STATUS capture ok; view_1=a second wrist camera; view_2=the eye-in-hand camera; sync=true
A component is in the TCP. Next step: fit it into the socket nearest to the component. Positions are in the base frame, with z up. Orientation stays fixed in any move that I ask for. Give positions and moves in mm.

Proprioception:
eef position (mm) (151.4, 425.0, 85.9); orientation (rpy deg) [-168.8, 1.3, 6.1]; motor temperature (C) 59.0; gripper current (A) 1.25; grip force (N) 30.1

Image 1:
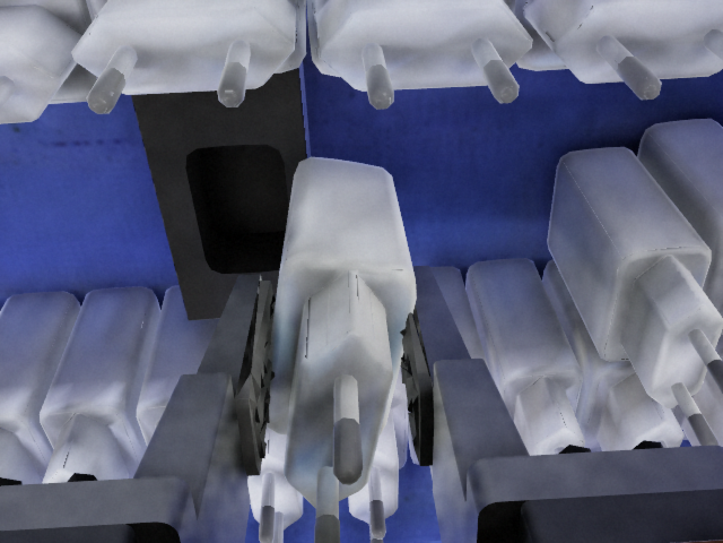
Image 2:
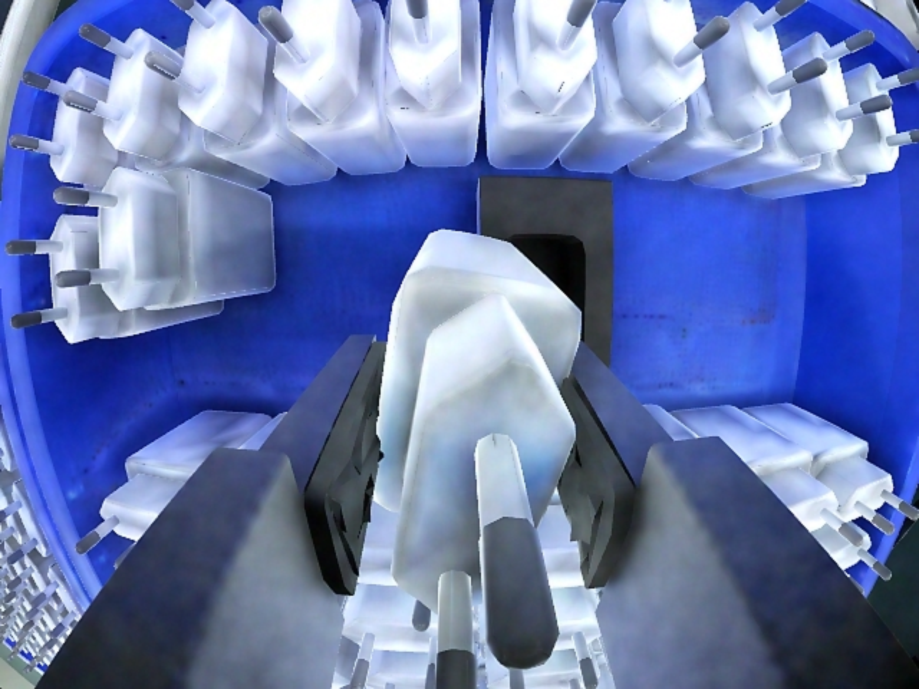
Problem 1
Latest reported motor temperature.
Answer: 59.0 C
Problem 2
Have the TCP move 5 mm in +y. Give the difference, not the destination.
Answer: (0.0, 5.0, 0.0)
